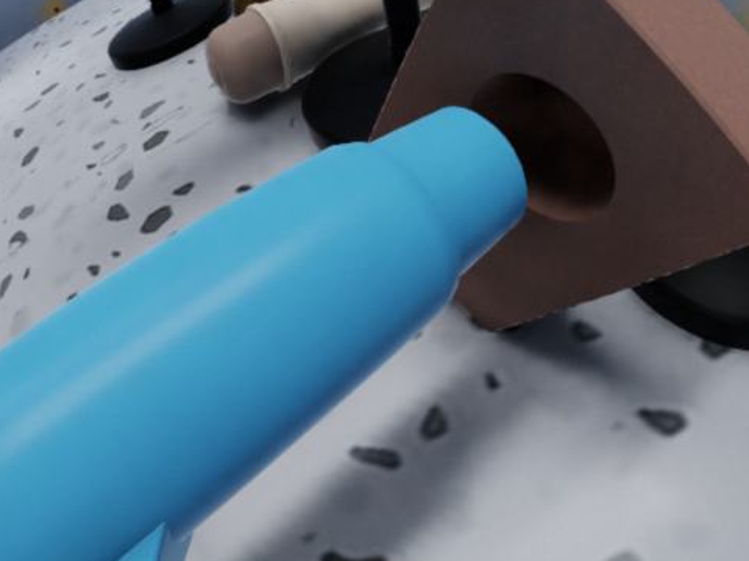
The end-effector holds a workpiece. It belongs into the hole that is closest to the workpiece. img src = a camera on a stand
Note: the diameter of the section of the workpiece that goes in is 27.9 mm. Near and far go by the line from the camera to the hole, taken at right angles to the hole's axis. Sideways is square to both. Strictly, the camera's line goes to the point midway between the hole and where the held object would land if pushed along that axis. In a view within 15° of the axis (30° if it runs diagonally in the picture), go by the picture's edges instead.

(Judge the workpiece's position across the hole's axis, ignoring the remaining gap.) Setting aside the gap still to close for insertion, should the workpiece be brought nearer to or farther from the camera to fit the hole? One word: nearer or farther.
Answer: nearer
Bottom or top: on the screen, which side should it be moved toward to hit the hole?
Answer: bottom
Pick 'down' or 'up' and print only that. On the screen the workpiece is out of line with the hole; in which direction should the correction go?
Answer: down
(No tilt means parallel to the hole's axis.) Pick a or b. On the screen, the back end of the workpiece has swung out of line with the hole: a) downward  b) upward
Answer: b
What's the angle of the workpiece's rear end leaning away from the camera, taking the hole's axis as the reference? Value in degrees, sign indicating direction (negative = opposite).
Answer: -4
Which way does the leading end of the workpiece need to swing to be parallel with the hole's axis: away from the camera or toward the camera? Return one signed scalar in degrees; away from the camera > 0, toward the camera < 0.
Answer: -4
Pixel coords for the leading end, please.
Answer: [478, 166]
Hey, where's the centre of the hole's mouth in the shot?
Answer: [537, 152]
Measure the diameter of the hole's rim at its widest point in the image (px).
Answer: 176 px
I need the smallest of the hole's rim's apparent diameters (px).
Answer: 111 px
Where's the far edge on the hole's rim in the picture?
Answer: [500, 183]
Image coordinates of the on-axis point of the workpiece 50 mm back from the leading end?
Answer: [218, 350]
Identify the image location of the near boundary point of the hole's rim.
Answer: [586, 111]
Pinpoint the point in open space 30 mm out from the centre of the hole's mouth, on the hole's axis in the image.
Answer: [420, 262]
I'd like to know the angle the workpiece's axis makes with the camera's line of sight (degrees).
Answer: 54°
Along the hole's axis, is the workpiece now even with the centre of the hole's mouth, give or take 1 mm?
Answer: no
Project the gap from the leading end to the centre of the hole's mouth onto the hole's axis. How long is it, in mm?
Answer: 10 mm
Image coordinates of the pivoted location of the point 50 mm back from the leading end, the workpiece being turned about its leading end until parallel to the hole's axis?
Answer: [243, 380]
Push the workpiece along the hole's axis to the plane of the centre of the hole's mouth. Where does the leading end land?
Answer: [515, 134]
